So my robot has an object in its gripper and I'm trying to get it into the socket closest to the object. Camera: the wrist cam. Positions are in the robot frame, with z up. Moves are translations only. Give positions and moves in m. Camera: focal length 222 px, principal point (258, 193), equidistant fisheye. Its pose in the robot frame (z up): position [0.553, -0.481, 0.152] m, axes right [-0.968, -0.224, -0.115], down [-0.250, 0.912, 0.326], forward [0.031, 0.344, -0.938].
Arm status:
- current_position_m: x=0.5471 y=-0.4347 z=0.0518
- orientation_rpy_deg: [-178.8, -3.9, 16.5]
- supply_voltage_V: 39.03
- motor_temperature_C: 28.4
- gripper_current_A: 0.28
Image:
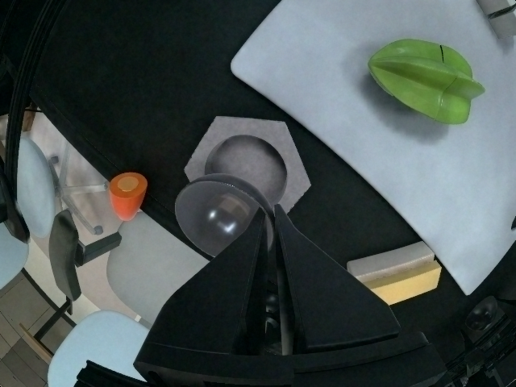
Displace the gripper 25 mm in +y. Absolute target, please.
x=0.5471 y=-0.4097 z=0.0518
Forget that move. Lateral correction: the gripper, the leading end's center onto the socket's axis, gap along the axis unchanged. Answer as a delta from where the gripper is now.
x=-0.0002 y=-0.0109 z=0.0000
